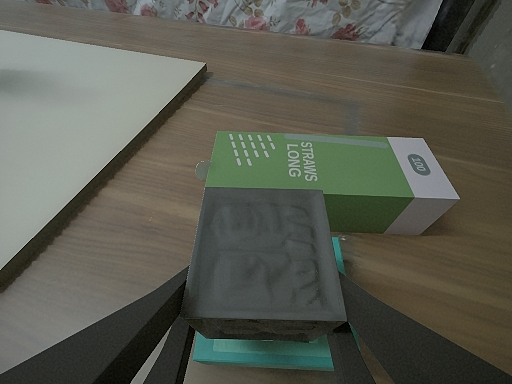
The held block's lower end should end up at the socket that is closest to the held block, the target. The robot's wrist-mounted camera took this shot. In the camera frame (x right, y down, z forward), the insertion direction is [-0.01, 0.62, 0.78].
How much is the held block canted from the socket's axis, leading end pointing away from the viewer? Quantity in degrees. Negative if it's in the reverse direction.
1
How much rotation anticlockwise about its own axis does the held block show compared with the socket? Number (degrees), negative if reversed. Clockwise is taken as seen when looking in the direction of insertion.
1
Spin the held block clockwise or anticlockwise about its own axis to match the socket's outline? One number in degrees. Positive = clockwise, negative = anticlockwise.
1
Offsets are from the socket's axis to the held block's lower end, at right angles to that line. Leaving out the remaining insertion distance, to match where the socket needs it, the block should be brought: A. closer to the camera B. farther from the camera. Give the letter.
B
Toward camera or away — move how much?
4 mm away from the camera.
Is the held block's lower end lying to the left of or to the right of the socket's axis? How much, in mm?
8 mm left
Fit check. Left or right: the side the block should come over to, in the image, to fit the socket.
Right
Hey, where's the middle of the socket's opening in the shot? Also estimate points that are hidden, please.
(271, 292)
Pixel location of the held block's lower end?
(260, 284)
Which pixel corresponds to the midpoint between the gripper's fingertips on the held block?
(262, 272)
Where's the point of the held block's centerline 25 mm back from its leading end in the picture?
(261, 268)
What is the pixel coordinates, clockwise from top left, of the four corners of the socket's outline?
(234, 251), (309, 255), (318, 343), (225, 338)
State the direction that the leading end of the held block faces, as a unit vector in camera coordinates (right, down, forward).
[-0.01, 0.61, 0.79]
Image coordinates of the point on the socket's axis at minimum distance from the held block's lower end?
(274, 279)
